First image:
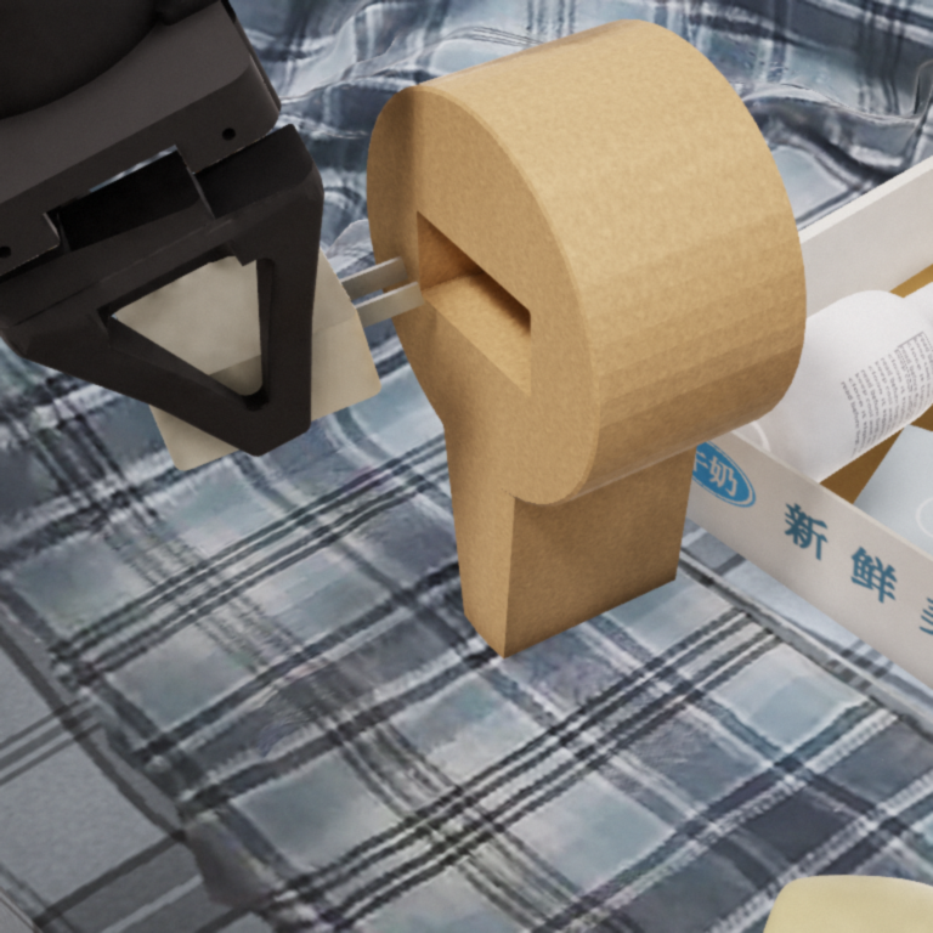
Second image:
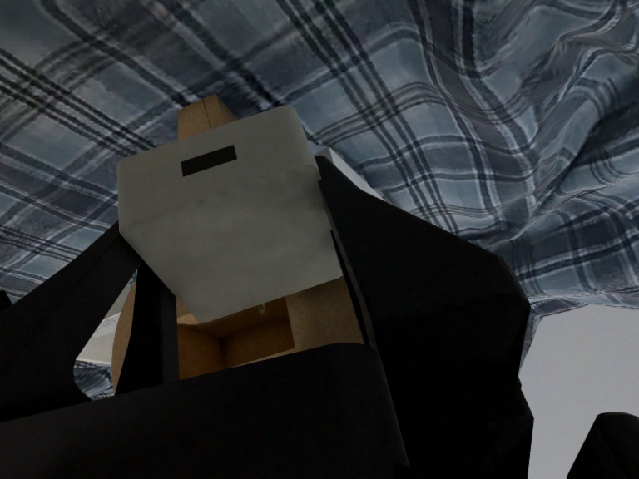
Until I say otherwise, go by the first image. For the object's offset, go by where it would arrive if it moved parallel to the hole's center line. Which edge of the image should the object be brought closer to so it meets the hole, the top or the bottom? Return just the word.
bottom

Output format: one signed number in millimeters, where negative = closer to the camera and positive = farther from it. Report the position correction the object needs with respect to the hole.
-21

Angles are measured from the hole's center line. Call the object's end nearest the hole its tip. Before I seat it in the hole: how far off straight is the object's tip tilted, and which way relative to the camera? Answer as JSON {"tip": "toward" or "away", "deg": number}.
{"tip": "toward", "deg": 16.1}

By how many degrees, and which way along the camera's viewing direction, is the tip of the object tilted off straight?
16.1° toward the camera
